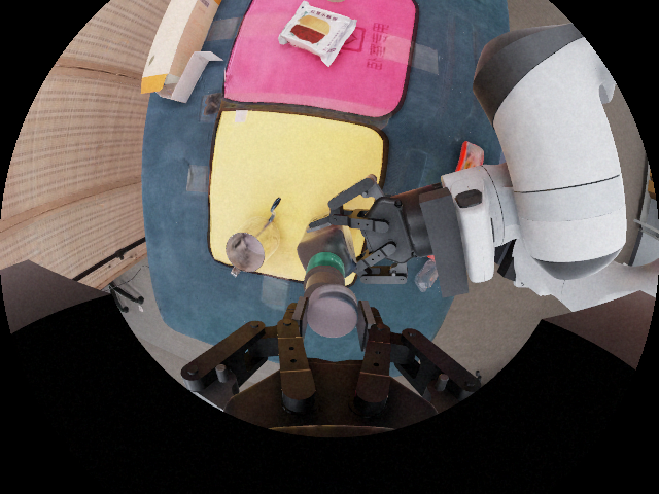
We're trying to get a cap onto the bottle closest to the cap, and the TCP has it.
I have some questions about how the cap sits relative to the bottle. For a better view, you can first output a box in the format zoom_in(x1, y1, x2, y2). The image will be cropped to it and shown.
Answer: zoom_in(260, 250, 380, 370)
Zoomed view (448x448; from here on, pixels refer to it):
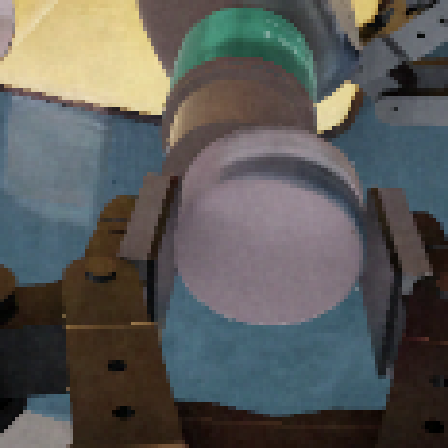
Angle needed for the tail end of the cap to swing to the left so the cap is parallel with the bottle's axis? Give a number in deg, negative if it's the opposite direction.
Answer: 1
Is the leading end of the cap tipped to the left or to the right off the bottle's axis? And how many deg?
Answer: left, 1°
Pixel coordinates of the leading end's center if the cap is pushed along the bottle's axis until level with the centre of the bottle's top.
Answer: [271, 193]
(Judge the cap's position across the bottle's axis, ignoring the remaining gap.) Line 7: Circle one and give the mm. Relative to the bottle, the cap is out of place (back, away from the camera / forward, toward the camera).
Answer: Back, away from the camera, 2.2 mm
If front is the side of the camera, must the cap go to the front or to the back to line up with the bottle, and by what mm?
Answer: To the front, 2.2 mm.
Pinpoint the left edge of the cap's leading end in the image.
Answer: [180, 194]
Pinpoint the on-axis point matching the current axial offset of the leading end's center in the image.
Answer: [232, 190]
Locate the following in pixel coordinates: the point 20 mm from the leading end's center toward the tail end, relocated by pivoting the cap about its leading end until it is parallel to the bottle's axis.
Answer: [268, 260]
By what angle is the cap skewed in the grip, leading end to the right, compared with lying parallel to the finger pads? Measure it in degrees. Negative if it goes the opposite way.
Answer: 0
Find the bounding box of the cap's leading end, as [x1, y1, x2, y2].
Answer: [180, 124, 362, 271]
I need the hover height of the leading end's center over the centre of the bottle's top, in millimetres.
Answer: 3.3 mm
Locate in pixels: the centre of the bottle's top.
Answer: [233, 182]
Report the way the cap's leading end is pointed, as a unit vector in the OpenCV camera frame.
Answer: [0.03, -0.34, 0.94]
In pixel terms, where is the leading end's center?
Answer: [271, 202]
